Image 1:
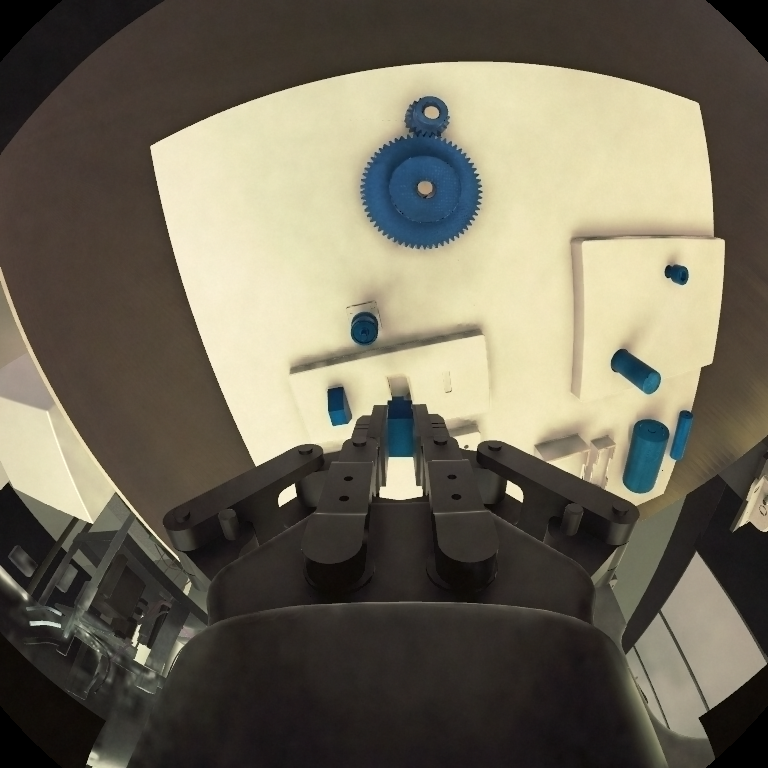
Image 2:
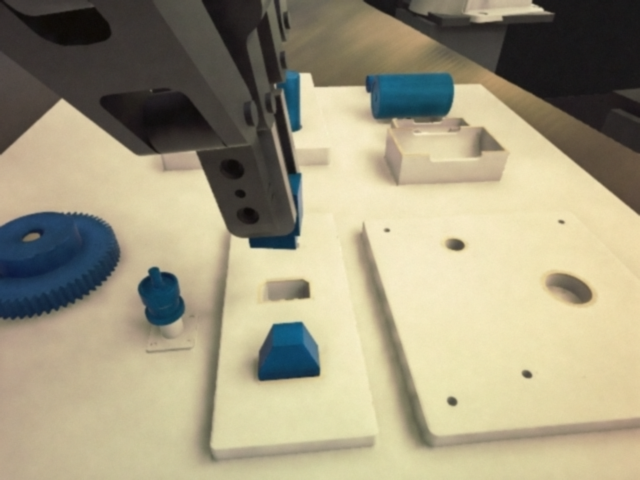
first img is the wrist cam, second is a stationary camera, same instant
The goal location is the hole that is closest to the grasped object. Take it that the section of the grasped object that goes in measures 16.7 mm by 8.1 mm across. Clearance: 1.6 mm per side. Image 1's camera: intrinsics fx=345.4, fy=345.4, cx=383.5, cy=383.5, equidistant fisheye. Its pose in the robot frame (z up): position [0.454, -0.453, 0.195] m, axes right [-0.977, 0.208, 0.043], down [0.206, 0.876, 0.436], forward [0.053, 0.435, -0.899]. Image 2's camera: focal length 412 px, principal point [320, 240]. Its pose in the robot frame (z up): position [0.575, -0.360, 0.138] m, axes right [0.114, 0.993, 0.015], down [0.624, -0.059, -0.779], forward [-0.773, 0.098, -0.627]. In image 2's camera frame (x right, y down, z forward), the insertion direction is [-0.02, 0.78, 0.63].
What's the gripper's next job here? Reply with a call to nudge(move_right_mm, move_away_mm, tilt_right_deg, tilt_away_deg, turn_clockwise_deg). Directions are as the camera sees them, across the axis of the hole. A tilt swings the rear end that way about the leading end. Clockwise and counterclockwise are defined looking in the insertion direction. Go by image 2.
nudge(2.9, 1.8, 2, 4, -10)
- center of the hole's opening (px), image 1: [400, 390]
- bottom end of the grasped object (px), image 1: [400, 410]
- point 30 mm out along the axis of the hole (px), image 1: [405, 417]
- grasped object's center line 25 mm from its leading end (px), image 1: [400, 438]
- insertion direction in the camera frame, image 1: [-0.04, -0.44, 0.90]
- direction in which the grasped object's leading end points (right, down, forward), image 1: [0.03, -0.42, 0.91]
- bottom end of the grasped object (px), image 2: [274, 241]
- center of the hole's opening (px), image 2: [285, 289]
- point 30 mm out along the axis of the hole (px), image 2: [281, 231]
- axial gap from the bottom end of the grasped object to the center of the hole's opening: 27.2 mm
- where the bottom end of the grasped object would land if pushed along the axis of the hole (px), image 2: [278, 293]
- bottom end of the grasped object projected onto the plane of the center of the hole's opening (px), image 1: [396, 387]
